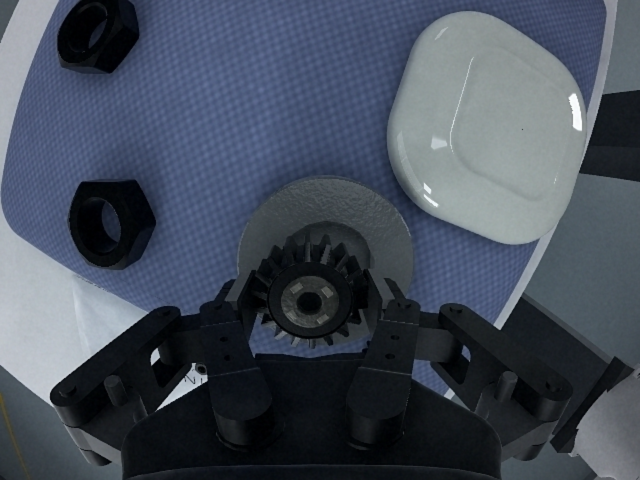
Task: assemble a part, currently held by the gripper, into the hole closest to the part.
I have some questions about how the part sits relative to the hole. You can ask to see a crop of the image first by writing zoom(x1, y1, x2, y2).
zoom(230, 180, 440, 390)
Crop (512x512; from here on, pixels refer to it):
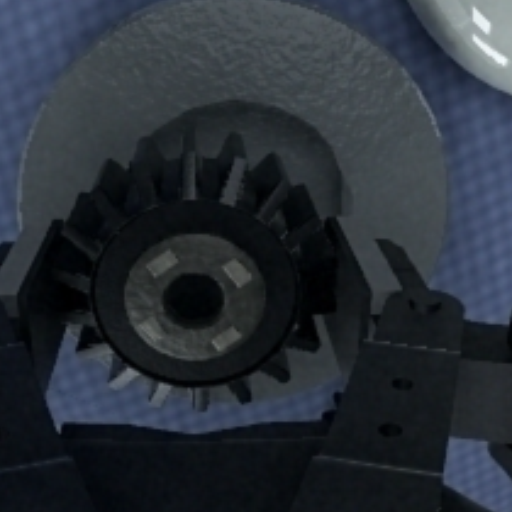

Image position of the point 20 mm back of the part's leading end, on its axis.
(195, 294)

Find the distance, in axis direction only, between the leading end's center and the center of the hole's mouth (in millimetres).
22 mm

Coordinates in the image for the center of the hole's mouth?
(236, 217)

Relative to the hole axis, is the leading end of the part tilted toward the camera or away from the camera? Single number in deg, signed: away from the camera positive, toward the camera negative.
-0.6

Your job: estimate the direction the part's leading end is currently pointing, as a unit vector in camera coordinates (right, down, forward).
[-0.03, -0.25, 0.97]

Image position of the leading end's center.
(195, 252)

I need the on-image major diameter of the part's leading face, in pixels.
253 px

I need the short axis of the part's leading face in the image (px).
235 px

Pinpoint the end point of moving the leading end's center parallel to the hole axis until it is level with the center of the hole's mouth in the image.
(195, 216)

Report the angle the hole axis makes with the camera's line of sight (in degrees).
19.5°

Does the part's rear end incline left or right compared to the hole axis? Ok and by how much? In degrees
right, 0.3°
